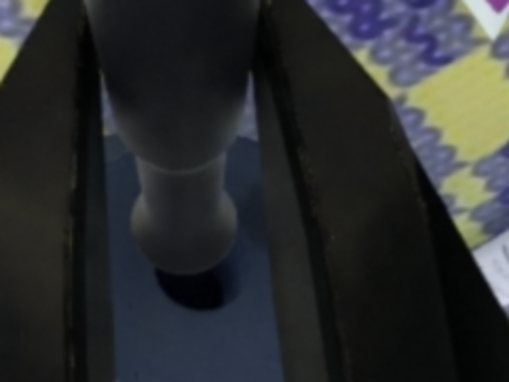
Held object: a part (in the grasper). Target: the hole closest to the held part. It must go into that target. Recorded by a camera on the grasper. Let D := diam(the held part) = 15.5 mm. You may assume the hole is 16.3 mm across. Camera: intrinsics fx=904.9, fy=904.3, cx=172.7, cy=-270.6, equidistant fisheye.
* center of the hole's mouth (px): (202, 266)
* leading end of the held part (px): (184, 226)
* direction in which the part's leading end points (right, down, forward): [0.02, 0.72, 0.69]

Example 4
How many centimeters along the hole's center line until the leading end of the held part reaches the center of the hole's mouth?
Can't tell exactly from nearly end-on: roughly 0.9 to 2.6 cm. A side view would help.
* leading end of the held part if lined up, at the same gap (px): (219, 240)
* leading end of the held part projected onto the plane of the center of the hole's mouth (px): (171, 254)

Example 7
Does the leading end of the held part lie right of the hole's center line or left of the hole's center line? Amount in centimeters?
left, 0.5 cm

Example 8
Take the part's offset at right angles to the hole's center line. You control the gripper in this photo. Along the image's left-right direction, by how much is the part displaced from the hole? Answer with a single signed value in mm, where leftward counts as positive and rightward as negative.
+5 mm

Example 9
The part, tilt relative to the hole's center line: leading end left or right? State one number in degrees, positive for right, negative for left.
7

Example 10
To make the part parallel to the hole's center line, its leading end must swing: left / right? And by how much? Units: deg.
left, 7 degrees

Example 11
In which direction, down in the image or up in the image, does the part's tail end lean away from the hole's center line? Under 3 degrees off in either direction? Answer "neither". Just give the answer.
neither

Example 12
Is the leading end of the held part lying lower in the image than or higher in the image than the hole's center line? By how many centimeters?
higher, 0.2 cm
